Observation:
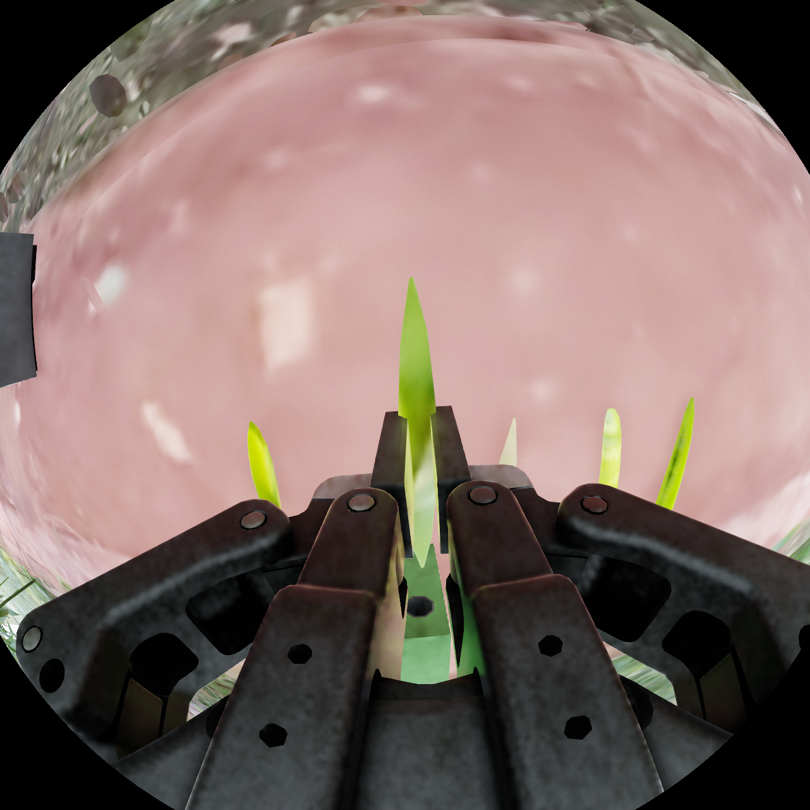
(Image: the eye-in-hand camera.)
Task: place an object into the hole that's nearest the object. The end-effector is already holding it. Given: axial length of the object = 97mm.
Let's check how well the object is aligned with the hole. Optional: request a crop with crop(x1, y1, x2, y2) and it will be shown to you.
crop(320, 440, 530, 650)
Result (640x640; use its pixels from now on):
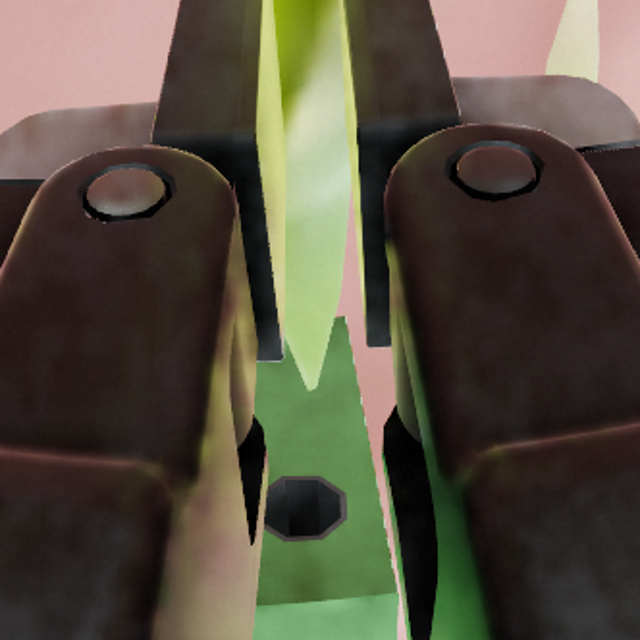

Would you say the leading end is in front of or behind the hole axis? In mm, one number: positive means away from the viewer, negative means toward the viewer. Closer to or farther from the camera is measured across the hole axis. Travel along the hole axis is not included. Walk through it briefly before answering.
Leading end at [311, 389], hole at [300, 507]
Gap along the axis ≈ 27.4 mm
Pushed straight in, it lands at [318, 525]
Its miss has a component of 18.7 px toward the viewer
Scale that way ≈ 5.29 px/mm
Offset = 18.7 / 5.29 = 3.5 mm
Answer: -3.5

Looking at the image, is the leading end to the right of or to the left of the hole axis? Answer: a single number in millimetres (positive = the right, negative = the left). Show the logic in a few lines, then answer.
Leading end at [311, 389], hole at [300, 507]
Gap along the axis ≈ 27.4 mm
Pushed straight in, it lands at [318, 525]
Its miss has a component of 16.6 px to the right
Scale that way ≈ 7.29 px/mm
Offset = 16.6 / 7.29 = 2.3 mm
Answer: 2.3

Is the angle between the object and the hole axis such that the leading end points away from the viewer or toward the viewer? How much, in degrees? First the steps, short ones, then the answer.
If it were straight, the object would be seen about 46° from end-on
It's seen about 45° from end-on
Its back end leans 46 - 45 = 1° toward the viewer, so its leading end points away from the viewer
Answer: Away, 1°
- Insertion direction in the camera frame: [0.07, 0.97, 0.25]
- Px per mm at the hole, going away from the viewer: 5.2
